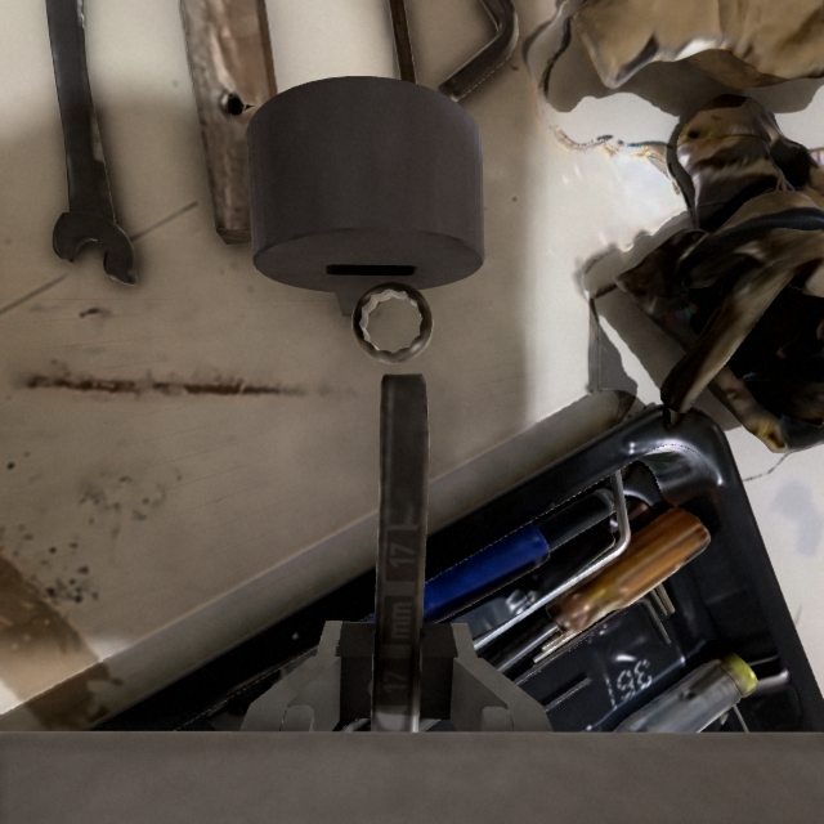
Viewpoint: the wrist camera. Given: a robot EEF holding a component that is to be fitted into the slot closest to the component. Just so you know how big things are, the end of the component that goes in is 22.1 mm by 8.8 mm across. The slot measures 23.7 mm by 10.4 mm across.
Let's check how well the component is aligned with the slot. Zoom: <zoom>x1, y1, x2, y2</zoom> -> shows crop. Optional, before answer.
<zoom>210, 170, 640, 600</zoom>
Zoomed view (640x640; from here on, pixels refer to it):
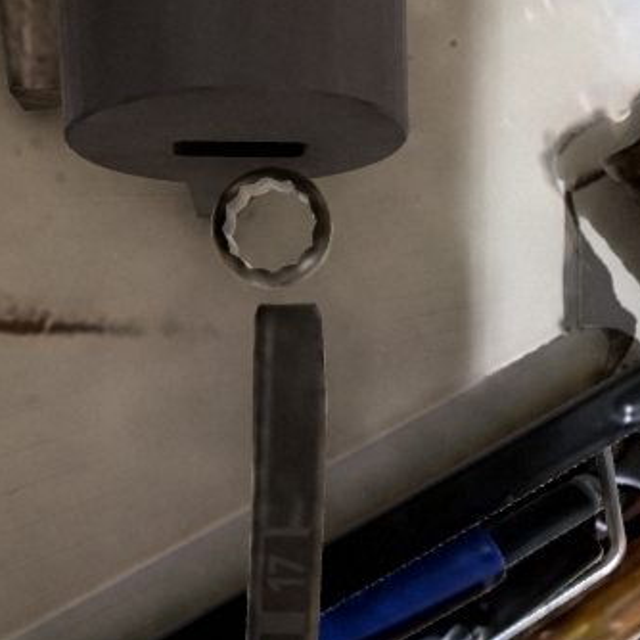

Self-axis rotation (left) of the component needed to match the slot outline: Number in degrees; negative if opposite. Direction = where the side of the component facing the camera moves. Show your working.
Across its leading end, its midline runs from (244, 169) to (303, 169)
Matched to the slot, that would run from (244, 167) to (302, 171)
So it's rolled about 16° left
Final answer: -16

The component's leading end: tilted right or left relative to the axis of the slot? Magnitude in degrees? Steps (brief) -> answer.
Leading end at (273, 169)
50 mm back along its center line: (267, 437)
If it were straight, that would be at (283, 436)
The difference has a component of 16.4 px left
At about 5.28 px/mm, that's 16.4 / 5.28 = 3.1 mm
Its rear end leans asin(3.1 / 50) = 4° that way, so its leading end points right
Final answer: right, 4°

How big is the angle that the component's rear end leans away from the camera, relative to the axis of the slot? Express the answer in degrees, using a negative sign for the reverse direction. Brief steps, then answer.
Leading end at (273, 169)
50 mm back along its center line: (267, 437)
If it were straight, that would be at (283, 436)
The difference has a component of 0.9 px towards the camera
At about 1.0 px/mm, that's 0.9 / 1.0 = 0.9 mm
Its rear end leans asin(0.9 / 50) = 1° that way, so its leading end points away from the camera
Final answer: -1

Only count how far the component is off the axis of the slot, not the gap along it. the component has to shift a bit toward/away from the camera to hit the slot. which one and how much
toward, 4.4 mm

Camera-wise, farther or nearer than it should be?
Farther

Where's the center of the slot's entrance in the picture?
(241, 149)

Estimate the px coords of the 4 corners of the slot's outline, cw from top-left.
(172, 140), (312, 142), (301, 157), (173, 156)

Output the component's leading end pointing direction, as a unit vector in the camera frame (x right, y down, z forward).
[0.03, -1.00, -0.05]

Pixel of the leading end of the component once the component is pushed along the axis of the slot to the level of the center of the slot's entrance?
(273, 155)
